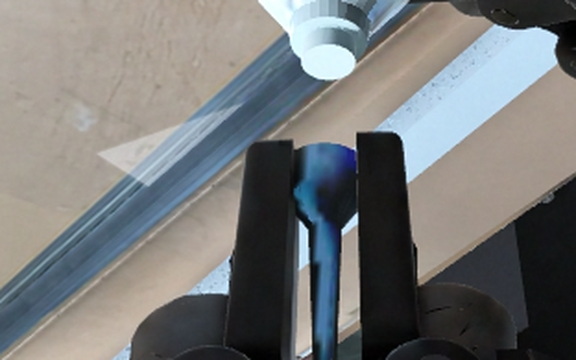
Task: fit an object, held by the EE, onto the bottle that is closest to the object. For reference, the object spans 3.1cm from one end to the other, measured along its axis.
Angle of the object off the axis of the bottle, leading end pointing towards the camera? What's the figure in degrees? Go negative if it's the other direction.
1
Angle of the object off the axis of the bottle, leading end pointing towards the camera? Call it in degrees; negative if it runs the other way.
1
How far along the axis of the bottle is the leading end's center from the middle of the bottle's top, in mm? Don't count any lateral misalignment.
22.4 mm
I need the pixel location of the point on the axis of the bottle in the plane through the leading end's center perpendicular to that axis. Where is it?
(326, 176)
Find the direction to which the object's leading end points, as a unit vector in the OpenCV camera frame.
[-0.02, -0.70, 0.72]
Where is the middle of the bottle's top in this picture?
(328, 62)
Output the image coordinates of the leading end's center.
(325, 168)
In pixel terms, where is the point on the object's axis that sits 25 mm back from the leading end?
(322, 330)
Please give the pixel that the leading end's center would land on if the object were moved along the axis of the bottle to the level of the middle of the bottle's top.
(327, 54)
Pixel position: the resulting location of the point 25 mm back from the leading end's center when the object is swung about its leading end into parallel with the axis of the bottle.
(322, 328)
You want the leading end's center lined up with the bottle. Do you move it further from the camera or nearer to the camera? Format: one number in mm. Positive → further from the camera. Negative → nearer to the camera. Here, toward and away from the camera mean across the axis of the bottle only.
1.9
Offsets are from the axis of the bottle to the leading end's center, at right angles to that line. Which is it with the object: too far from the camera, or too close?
Too close to the camera, 1.9 mm.
